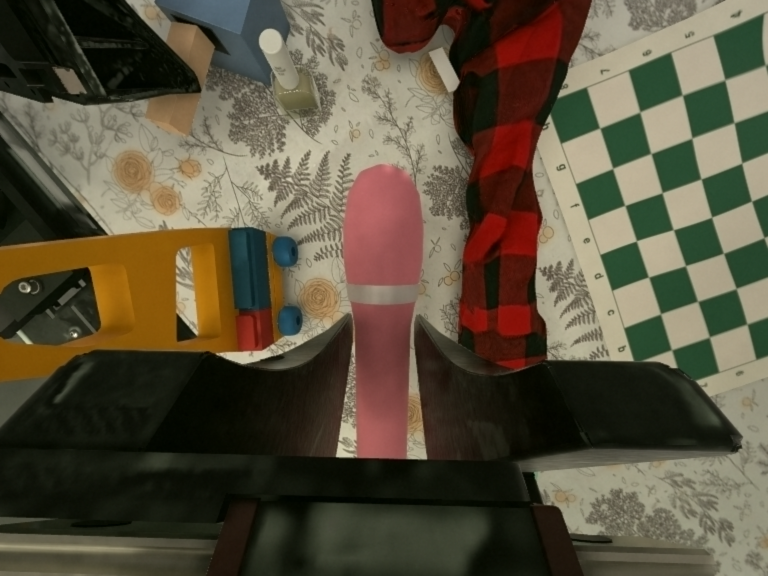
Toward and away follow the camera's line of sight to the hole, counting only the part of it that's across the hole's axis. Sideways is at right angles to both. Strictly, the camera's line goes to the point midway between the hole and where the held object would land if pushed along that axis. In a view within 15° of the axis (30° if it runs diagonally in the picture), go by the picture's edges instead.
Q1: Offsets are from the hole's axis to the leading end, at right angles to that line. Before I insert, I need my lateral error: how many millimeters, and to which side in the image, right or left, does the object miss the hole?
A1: 5 mm, left

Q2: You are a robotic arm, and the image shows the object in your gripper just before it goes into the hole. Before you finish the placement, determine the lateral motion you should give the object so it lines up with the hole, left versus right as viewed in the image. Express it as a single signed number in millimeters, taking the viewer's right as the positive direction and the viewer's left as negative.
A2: +5 mm

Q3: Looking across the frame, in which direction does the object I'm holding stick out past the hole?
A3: To the left.

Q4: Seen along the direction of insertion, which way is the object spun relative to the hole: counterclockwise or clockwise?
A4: It's spun counterclockwise.
